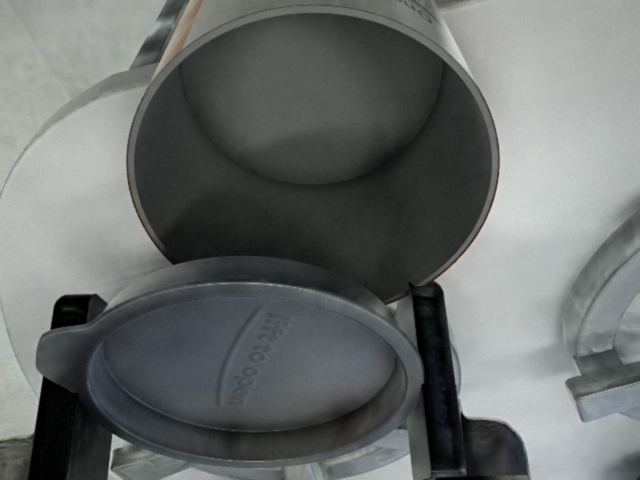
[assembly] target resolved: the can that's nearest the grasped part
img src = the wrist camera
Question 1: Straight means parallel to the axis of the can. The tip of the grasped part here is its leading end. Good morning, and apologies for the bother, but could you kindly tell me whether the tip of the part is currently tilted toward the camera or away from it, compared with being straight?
Toward
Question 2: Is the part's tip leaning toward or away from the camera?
It's leaning toward the camera.
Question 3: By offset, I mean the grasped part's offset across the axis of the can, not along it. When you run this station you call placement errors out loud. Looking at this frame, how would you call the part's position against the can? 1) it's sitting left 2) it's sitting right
1
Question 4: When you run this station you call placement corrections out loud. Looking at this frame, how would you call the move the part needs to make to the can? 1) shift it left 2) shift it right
2
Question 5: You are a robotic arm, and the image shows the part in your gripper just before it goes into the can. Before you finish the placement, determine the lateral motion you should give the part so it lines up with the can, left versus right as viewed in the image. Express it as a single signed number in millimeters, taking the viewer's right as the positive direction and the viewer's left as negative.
+9.9 mm
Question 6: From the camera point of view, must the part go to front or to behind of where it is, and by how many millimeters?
To front, 34.4 mm
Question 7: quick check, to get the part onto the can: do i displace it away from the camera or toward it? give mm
toward the camera, 34.4 mm
